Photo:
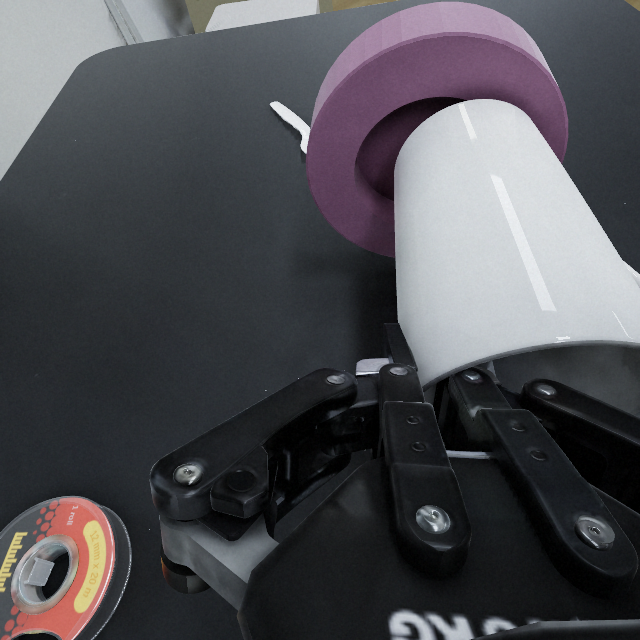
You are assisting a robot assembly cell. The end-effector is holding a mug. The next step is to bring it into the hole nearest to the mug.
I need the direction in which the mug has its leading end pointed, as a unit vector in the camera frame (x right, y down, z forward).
[0.00, -0.83, 0.56]
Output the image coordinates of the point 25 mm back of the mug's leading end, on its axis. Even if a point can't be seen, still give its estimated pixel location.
(472, 198)
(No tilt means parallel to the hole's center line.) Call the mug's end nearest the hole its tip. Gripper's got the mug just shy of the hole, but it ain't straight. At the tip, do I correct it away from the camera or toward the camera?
Away
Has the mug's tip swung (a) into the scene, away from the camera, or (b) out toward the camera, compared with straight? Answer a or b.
b
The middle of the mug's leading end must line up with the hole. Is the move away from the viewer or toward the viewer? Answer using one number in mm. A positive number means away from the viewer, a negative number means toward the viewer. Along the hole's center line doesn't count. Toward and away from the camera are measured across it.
2
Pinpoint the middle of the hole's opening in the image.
(429, 172)
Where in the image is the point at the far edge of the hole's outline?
(439, 227)
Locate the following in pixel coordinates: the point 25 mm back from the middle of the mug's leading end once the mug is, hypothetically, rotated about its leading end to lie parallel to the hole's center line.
(469, 196)
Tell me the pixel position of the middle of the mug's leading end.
(463, 165)
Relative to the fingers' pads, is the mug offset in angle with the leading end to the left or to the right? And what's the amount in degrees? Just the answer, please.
Left, 2 degrees
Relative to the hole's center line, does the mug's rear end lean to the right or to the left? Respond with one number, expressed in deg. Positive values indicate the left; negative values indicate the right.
-3
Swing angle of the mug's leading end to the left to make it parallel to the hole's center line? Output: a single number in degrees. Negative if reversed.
-3
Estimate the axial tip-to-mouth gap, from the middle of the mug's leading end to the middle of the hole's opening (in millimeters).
3 mm
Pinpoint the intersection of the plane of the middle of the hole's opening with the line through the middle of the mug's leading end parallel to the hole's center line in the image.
(462, 161)
